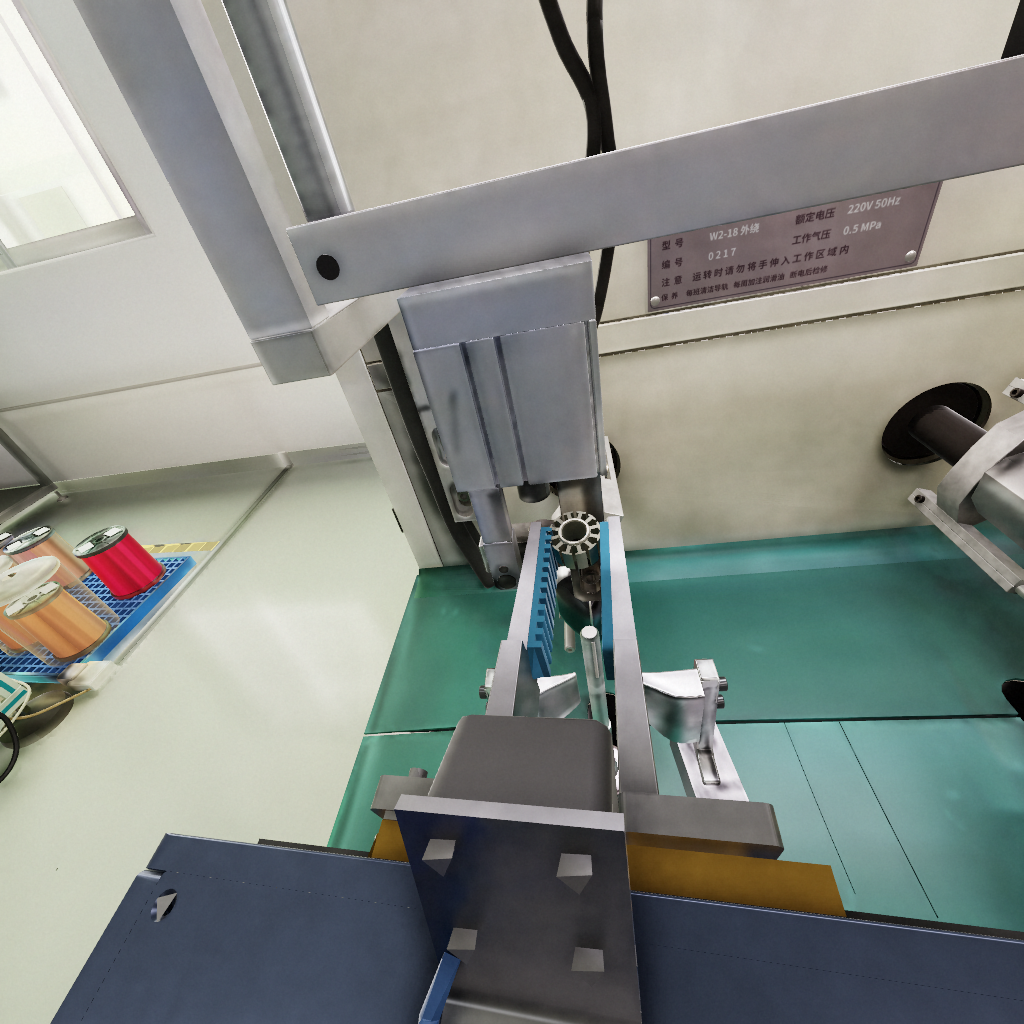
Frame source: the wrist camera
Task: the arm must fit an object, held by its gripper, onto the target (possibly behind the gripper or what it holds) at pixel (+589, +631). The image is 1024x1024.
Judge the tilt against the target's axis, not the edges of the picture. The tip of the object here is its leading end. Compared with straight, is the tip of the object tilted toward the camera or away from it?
The tip is tilted 15° away from the camera.

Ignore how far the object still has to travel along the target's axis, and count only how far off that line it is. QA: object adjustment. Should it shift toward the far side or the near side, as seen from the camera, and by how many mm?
Near side, 5.9 mm

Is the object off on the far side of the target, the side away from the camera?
Yes

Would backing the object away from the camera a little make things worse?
Yes
